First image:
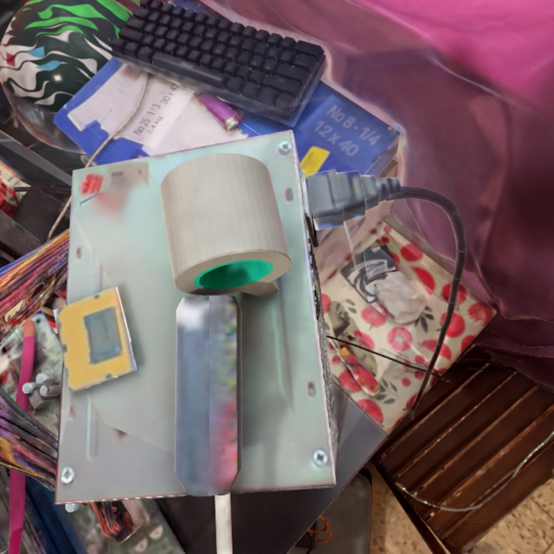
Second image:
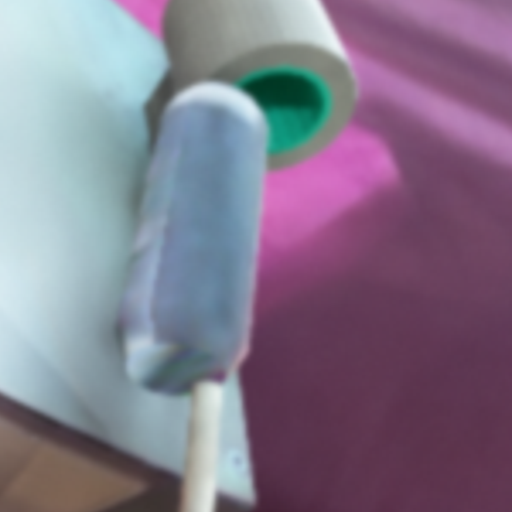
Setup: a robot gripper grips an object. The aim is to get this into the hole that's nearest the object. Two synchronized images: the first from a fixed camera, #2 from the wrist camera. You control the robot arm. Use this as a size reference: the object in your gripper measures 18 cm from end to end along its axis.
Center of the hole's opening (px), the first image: (234, 275)
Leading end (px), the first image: (209, 294)
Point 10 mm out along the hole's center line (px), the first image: (239, 304)
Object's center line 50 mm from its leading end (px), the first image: (211, 444)
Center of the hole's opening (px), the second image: (273, 112)
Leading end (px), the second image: (216, 113)
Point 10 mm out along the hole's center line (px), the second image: (285, 145)
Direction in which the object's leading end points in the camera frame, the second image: [0.14, -0.64, 0.76]
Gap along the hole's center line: 2 mm
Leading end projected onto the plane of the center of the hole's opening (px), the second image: (214, 107)
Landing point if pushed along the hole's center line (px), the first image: (208, 289)
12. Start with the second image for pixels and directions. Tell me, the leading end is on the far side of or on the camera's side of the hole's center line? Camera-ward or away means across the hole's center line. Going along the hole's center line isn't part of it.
Camera's side
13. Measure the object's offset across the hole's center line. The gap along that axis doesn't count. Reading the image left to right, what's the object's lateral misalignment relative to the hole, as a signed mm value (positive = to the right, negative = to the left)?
-12 mm
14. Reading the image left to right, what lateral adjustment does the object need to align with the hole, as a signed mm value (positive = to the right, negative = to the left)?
+12 mm
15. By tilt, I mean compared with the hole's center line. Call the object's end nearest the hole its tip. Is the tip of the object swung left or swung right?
It's swung right.
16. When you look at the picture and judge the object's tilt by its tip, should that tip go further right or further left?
The tip should go further left.
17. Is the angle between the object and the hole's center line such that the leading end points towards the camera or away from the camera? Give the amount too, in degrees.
Away, 7 deg
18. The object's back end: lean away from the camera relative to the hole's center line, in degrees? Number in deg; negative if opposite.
-7
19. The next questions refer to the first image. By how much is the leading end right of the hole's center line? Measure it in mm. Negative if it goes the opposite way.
-9
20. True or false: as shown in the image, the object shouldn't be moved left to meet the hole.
True
